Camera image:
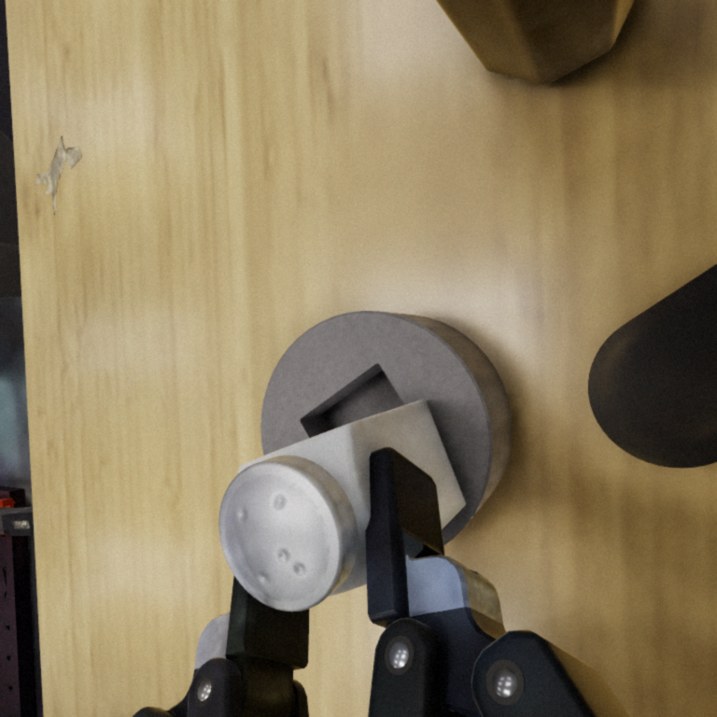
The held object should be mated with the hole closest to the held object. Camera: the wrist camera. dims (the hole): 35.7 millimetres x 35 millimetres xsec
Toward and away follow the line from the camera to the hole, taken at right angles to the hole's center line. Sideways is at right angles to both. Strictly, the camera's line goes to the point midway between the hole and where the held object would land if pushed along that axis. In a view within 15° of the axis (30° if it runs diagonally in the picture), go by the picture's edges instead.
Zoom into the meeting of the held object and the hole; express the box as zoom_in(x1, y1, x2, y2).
zoom_in(220, 287, 650, 717)
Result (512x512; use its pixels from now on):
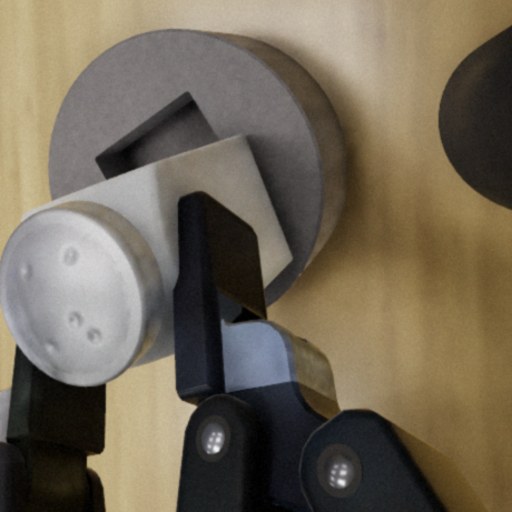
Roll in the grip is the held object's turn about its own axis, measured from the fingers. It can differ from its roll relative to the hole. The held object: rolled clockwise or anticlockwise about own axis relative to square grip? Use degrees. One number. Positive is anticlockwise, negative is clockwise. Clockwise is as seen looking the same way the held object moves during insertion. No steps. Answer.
-2
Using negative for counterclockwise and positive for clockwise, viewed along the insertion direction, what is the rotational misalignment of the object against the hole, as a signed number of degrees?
+12°
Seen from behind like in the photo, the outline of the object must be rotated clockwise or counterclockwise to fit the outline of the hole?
counterclockwise
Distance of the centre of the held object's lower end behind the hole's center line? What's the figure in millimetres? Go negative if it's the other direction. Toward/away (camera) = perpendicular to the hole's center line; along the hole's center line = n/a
-6
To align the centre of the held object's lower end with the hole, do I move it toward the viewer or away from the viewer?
Away
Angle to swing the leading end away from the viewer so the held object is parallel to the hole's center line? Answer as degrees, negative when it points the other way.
+1
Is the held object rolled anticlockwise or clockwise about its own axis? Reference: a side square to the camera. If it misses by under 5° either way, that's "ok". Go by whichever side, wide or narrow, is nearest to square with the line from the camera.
Clockwise
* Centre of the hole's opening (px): (171, 179)
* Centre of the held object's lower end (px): (211, 214)
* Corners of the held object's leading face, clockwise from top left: (136, 174), (245, 132), (294, 259), (179, 291)
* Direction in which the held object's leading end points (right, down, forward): [0.45, -0.05, 0.89]
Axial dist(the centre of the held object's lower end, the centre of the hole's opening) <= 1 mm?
Yes
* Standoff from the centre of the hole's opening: 0 mm
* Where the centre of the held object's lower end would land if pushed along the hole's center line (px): (211, 214)
